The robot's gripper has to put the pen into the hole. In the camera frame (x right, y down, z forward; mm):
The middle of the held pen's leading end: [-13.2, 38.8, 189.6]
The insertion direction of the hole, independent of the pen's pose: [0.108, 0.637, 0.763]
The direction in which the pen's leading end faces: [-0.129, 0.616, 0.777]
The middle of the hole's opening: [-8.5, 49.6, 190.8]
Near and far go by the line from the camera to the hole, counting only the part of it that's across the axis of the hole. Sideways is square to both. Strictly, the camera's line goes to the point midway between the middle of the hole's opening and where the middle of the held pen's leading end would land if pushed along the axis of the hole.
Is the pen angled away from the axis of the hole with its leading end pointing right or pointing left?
left

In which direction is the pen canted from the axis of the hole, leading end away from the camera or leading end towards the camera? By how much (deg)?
away, 6°

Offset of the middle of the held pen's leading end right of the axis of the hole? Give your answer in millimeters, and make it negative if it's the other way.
-1.2

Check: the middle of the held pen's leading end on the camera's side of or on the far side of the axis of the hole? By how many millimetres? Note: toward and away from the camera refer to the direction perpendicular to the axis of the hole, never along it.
far side, 8.3 mm
